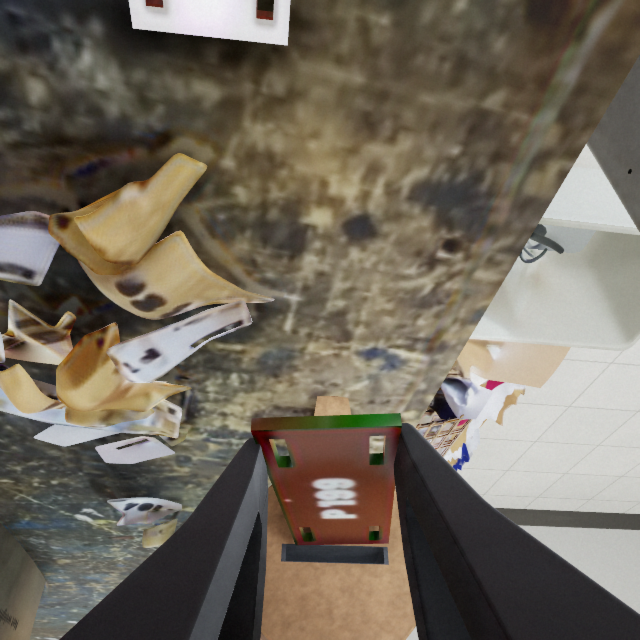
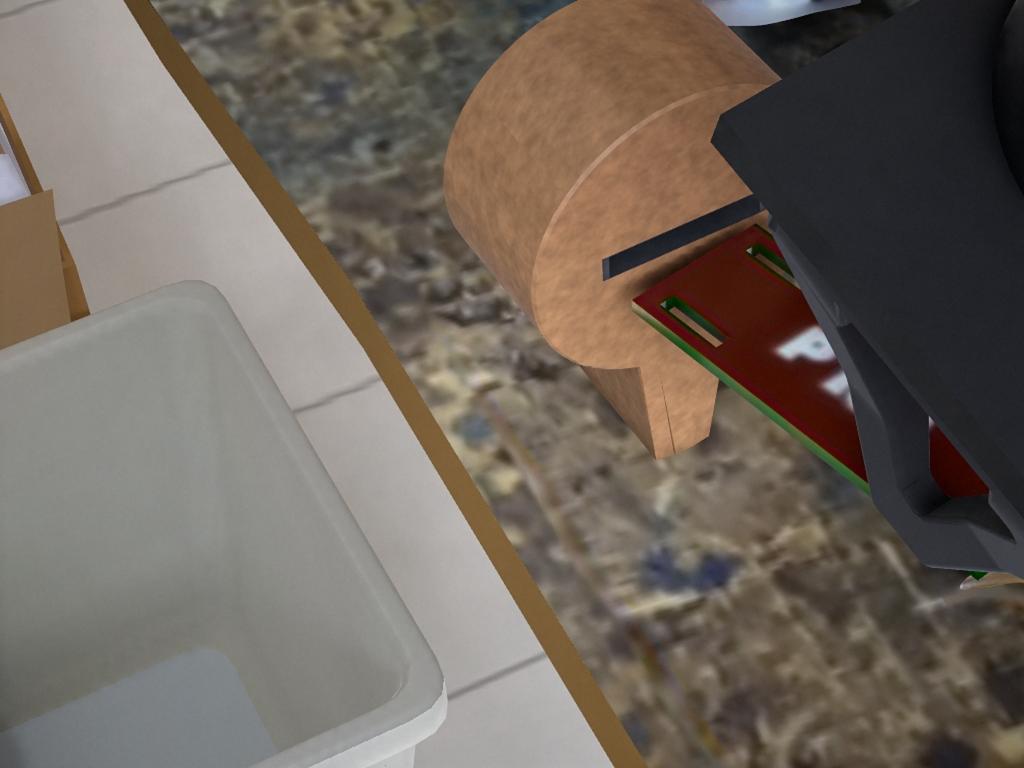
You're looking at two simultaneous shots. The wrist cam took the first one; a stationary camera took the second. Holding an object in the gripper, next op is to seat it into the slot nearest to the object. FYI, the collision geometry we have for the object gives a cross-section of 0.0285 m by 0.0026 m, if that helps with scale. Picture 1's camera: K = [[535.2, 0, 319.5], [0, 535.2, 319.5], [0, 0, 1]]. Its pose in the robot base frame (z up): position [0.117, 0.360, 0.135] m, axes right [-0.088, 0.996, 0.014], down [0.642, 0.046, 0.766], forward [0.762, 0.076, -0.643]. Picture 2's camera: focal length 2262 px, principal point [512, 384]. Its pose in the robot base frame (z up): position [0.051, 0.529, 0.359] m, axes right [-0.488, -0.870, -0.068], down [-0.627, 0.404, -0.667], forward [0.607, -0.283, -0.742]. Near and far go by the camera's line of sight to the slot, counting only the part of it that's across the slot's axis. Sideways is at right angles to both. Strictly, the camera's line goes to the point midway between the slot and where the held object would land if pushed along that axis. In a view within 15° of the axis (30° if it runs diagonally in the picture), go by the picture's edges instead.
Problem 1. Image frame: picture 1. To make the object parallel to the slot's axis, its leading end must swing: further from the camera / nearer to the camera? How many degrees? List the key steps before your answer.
Leading end at [341, 540]
50 mm back along its center line: [333, 480]
If it were straight, that would be at [366, 470]
The difference has a component of 20.1 px nearer to the camera
At about 3.96 px/mm, that's 20.1 / 3.96 = 5.1 mm
Its back end leans asin(5.1 / 50) = 6° that way, so its leading end points further from the camera
So: nearer, 6°

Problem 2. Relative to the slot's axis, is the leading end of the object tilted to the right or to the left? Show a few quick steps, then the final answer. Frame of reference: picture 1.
Leading end at [341, 540]
50 mm back along its center line: [333, 480]
If it were straight, that would be at [366, 470]
The difference has a component of 28.0 px to the left
At about 4.3 px/mm, that's 28.0 / 4.3 = 6.5 mm
Its back end leans asin(6.5 / 50) = 7° that way, so its leading end points to the right
So: right

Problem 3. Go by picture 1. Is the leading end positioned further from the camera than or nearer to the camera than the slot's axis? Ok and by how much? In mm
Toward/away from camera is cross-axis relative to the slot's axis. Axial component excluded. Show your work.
Picture 1: leading end at [341, 540], slot at [335, 554]
Picture 2: leading end at [694, 266], slot at [685, 234]
Let g be the gap along the axis, d the offset away from picture 1's camera, and s the offset to the right in picture 1
s ≈ 0.5 mm
In picture 1 it looks 4.5 mm out along the axis: 0.3 g + 0.95 d = 4.5
In picture 2 it looks 5.2 mm out along the axis: 0.79 g + 0.39 d - 0.47 s = 5.2
Solving: g = 5.4 mm, d = 3.0 mm
So: further, 3.0 mm

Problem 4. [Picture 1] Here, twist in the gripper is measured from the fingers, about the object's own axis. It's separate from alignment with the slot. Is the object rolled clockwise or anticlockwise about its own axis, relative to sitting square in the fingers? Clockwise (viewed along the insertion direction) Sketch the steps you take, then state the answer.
Across its leading end, its midline runs from [295, 541] to [388, 539]
Square in the fingers, that would run from [295, 542] to [388, 537]
So it's rolled about 2° clockwise
So: clockwise

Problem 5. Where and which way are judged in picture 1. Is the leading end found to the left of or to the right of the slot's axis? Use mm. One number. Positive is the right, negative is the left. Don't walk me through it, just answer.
0.5

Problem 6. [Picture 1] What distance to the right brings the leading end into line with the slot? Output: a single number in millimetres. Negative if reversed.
-0.5
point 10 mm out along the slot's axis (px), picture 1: [338, 543]
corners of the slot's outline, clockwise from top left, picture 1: [286, 544], [383, 547], [384, 563], [285, 560]
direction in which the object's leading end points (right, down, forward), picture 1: [0.07, 0.61, 0.79]
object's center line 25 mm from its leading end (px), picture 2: [794, 340]
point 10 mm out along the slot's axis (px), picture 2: [716, 268]
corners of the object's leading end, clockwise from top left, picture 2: [631, 300], [755, 223], [755, 234], [632, 311]
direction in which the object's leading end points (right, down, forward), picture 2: [-0.62, -0.52, 0.59]
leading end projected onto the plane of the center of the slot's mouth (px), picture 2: [678, 248]
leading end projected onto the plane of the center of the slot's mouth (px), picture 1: [339, 545]
